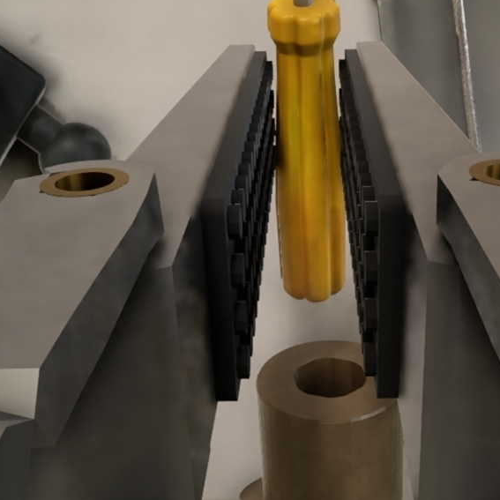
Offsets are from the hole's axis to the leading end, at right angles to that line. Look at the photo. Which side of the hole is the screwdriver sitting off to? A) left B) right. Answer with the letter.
A
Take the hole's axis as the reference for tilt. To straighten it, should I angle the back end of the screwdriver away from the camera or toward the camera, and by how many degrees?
Away from the camera, 17 degrees
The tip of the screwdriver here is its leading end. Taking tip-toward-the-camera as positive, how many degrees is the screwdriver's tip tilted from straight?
-17 degrees
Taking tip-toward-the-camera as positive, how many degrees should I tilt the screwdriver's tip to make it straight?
17 degrees
